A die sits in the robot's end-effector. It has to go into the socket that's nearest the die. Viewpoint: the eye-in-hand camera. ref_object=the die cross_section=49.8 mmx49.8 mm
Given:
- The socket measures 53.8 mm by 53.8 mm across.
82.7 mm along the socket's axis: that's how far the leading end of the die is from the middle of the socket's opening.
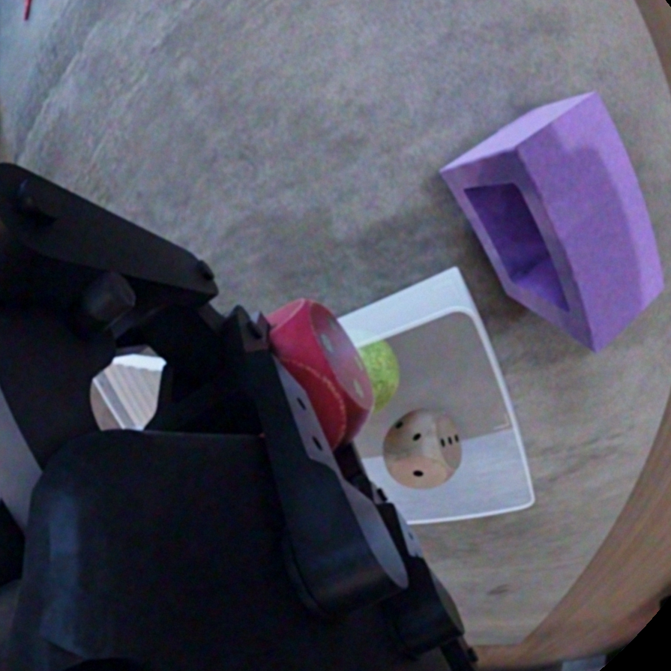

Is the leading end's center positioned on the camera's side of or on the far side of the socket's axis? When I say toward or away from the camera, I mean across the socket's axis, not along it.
camera's side
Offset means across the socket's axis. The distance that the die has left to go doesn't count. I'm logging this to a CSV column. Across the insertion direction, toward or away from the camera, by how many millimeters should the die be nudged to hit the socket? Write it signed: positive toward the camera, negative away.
-16.6
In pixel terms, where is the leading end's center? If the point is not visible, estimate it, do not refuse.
(344, 354)
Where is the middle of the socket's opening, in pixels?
(514, 242)
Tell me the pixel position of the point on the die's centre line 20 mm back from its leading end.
(301, 377)
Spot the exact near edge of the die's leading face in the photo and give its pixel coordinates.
(327, 364)
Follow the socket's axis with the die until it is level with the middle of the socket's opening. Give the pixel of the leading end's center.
(526, 233)
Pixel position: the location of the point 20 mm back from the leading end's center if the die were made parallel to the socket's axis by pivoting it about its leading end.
(301, 379)
